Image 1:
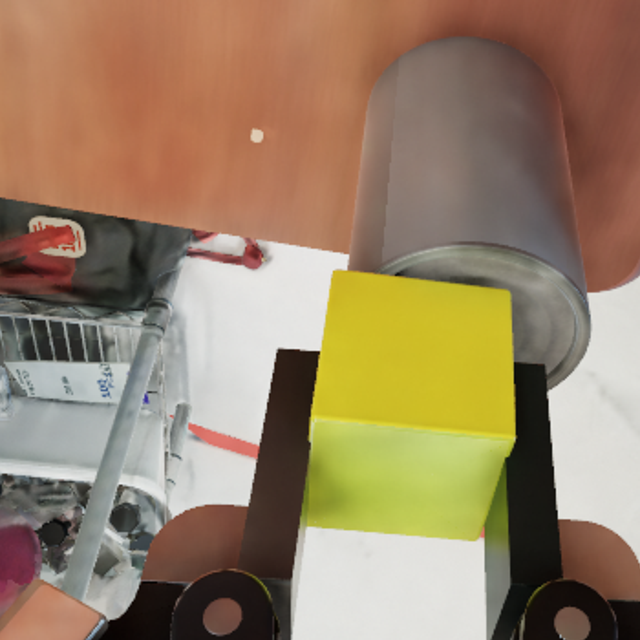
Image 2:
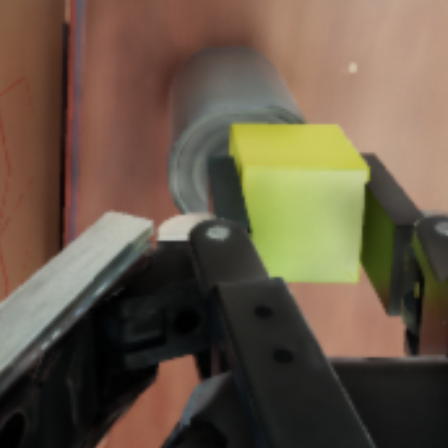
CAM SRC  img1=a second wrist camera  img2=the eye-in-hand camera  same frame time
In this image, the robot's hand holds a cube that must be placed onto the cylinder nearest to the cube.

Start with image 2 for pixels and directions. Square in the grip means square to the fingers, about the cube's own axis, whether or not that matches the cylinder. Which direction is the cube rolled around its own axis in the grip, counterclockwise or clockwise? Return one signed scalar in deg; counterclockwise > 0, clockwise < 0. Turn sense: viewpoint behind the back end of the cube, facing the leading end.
-2
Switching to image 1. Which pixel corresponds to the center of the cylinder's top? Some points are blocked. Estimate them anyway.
(466, 333)
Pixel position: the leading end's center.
(411, 336)
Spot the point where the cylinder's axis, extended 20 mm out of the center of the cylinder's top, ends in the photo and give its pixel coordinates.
(467, 429)
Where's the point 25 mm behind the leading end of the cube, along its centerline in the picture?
(403, 464)
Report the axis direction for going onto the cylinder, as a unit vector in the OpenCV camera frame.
[-0.01, -0.68, 0.73]
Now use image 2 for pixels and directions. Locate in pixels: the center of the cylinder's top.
(245, 173)
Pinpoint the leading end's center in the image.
(280, 174)
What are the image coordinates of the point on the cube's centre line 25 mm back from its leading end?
(299, 219)
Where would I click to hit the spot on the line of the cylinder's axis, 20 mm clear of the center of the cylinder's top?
(254, 210)
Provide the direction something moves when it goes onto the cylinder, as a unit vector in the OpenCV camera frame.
[0.05, -0.30, 0.95]
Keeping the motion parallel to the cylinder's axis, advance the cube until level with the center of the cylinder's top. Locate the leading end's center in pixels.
(280, 172)
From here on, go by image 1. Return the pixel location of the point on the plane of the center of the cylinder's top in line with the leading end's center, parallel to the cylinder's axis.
(411, 330)
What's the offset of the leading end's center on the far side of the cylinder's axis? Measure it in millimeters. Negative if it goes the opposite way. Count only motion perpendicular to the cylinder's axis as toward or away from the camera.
-0.7
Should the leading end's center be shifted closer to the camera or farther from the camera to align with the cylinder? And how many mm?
farther, 0.7 mm
